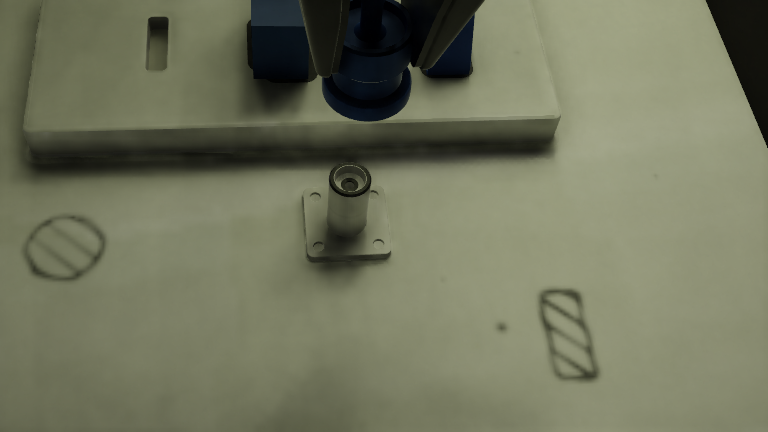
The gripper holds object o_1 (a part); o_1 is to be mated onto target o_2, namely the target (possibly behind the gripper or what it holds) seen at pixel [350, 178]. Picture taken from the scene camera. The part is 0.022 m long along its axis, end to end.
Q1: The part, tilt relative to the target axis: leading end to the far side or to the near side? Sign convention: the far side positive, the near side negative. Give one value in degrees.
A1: 0
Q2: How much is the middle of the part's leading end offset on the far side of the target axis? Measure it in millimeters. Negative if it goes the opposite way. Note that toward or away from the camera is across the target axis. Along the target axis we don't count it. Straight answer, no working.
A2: -5
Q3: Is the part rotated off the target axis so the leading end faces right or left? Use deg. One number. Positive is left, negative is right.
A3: -1
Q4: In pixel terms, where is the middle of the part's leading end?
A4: (366, 90)
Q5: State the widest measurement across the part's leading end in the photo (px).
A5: 89 px
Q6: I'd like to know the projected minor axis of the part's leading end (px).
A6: 65 px
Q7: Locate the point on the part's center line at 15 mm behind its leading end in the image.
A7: (371, 23)
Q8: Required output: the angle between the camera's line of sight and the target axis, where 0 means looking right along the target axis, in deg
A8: 36°
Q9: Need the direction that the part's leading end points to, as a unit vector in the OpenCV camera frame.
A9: [-0.07, 0.56, 0.83]
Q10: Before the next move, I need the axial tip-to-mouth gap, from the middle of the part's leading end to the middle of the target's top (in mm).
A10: 31 mm
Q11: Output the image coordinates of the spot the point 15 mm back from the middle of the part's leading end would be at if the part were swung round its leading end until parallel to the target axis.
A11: (372, 23)
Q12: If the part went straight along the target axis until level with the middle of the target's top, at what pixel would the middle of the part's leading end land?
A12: (355, 198)
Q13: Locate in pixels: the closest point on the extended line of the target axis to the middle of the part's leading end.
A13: (359, 68)
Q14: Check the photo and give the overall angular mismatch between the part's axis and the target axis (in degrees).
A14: 1°
